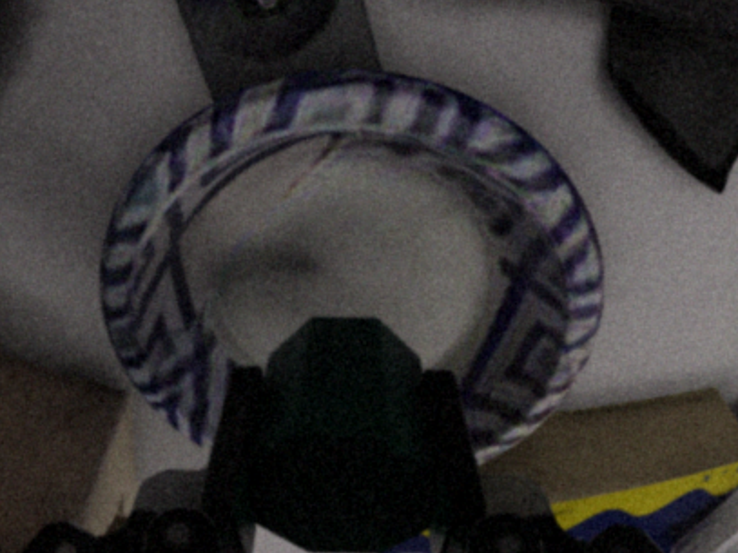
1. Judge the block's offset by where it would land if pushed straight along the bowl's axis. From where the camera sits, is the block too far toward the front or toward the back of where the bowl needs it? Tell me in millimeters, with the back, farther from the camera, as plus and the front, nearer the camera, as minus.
-6 mm
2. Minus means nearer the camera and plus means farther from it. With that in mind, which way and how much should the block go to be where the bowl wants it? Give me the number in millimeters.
+6 mm
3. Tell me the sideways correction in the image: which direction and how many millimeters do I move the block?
Right, 1 mm
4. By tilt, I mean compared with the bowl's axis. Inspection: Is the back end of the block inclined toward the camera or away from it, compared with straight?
The back end is inclined 8° toward the camera.
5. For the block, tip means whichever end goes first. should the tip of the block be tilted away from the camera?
no
